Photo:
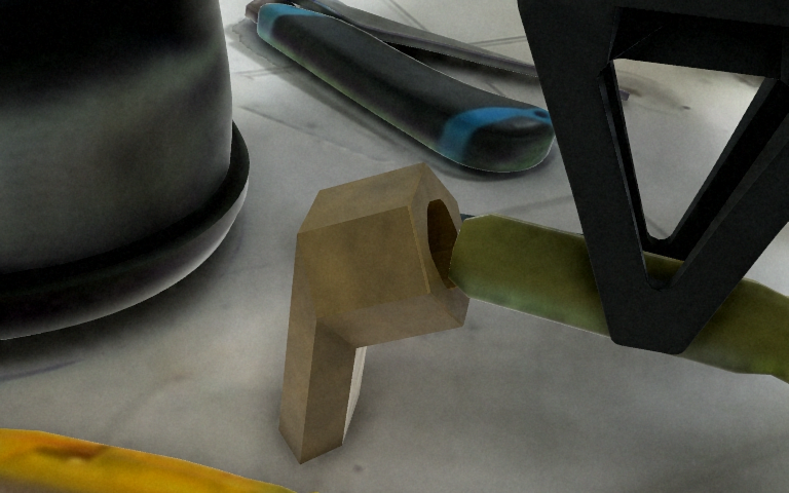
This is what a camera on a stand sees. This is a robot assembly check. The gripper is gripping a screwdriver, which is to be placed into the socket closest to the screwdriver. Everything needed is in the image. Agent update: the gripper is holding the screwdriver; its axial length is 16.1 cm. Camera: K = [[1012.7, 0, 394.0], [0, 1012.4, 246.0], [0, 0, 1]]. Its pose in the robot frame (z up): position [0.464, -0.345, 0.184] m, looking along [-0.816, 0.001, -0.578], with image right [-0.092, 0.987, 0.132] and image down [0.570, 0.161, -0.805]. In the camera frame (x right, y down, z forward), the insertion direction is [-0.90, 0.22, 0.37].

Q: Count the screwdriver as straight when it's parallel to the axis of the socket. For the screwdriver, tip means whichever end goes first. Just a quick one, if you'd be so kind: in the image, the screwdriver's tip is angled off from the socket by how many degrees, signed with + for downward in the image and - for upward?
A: -28.8°

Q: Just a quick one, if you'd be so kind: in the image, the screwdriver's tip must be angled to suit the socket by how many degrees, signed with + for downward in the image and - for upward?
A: +28.8°

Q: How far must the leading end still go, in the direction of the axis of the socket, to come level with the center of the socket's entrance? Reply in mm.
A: 2.9 mm

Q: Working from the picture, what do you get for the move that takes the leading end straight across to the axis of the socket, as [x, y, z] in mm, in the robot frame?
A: [-3.5, 0.8, -0.7]

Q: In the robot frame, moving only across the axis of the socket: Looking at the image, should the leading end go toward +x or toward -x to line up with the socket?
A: -x

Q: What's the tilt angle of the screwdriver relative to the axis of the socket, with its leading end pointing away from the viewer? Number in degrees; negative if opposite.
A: -12.2

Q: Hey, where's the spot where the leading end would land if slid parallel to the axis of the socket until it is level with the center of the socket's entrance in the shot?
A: [441, 249]

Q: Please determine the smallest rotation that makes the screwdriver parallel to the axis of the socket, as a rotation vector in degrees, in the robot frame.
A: [30, -6, 4]

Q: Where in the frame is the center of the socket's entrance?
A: [444, 243]

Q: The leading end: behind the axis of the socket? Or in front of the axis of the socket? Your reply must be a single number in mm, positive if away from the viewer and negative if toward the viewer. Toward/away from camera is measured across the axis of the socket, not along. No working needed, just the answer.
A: -3.5

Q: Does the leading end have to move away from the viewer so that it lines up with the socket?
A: yes

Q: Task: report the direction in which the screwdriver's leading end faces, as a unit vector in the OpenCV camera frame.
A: [-0.95, -0.27, 0.15]

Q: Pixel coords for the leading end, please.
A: [453, 246]

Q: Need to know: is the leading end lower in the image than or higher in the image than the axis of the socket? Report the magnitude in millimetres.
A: 1.1 mm lower

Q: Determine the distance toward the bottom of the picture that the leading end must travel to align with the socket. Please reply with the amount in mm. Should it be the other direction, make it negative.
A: -1.1
